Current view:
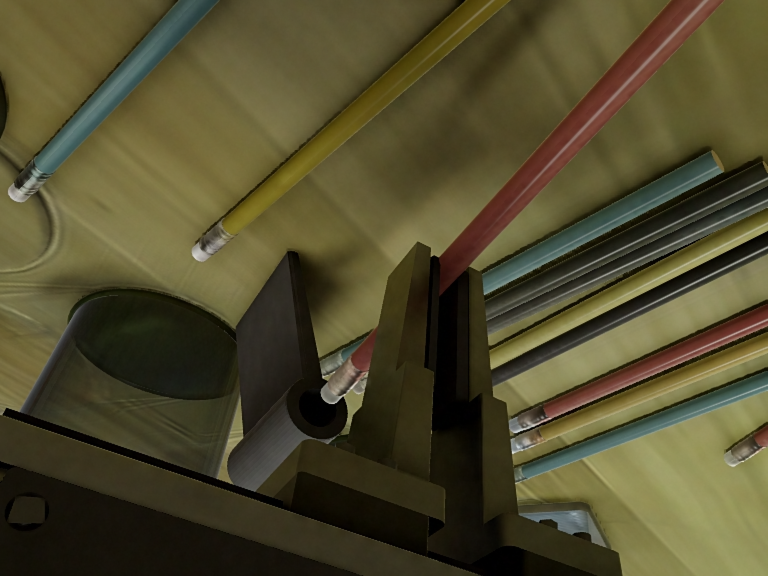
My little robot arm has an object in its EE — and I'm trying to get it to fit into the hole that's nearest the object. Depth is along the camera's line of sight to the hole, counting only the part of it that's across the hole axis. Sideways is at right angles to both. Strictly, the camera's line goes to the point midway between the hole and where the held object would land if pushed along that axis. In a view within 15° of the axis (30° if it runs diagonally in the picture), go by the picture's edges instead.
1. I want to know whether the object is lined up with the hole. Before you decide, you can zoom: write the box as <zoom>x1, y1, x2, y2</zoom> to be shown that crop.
<zoom>270, 350, 370, 450</zoom>
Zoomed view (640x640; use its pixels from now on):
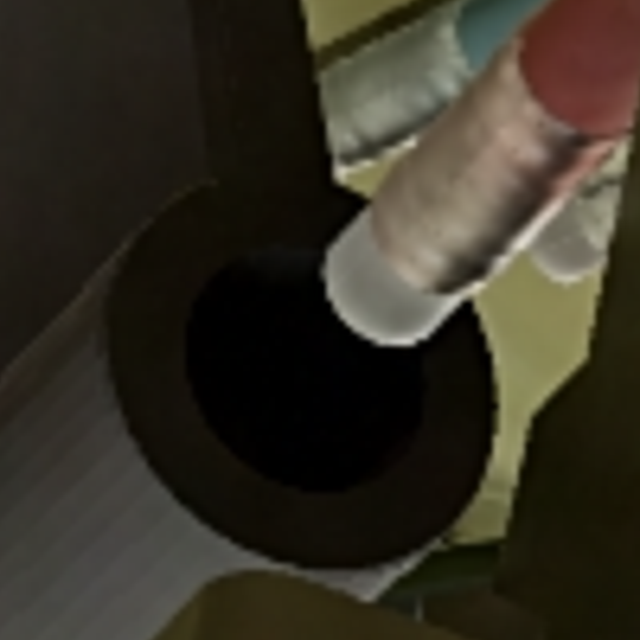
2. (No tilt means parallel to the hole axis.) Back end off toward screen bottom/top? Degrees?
Toward screen top, 2°
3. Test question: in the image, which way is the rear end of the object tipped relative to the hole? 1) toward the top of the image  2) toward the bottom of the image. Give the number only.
1
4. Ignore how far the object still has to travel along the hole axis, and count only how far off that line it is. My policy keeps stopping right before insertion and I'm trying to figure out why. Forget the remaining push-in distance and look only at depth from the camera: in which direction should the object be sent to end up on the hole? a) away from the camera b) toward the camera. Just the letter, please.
b
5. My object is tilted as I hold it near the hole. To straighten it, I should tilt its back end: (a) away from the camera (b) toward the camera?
b
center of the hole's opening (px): (307, 366)
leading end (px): (376, 293)
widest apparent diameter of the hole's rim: 262 px
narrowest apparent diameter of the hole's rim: 219 px
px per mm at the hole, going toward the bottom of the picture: 19.8
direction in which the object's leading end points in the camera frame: [-0.49, 0.57, 0.66]
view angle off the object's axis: 39 deg
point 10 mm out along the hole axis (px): (391, 286)
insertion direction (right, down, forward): [-0.48, 0.52, 0.71]
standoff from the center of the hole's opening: 2.7 mm
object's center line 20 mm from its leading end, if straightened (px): (555, 123)
